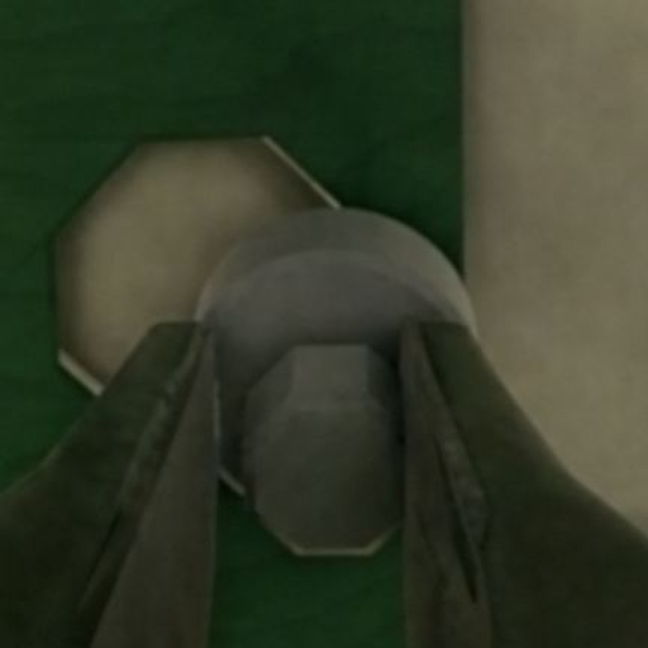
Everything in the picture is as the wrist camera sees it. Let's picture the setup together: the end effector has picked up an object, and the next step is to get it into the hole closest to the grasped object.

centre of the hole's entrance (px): (210, 292)
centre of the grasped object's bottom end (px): (334, 336)
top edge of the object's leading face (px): (334, 204)
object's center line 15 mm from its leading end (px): (333, 407)
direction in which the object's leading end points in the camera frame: [0.06, -0.30, 0.95]
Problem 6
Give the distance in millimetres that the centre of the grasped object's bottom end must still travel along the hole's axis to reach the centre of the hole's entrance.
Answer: Hard to tell from nearly end-on: probably 0 to 16 mm. A side view would settle it.
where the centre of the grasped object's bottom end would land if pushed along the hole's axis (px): (318, 321)
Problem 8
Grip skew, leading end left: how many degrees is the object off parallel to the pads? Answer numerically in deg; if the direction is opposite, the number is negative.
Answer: 0.9
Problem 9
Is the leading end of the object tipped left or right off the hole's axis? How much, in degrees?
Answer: 13.3 degrees right
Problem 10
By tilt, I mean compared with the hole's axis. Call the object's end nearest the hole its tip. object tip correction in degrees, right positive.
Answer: -13.3
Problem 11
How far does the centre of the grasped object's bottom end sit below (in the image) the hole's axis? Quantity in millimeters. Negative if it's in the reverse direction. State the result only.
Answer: 3
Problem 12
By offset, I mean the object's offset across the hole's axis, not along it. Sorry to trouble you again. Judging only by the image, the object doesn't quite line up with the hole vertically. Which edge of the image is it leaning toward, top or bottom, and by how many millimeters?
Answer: Bottom, 3 mm
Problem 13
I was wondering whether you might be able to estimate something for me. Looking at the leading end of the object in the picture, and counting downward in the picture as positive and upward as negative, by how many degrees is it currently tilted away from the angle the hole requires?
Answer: -10.4°
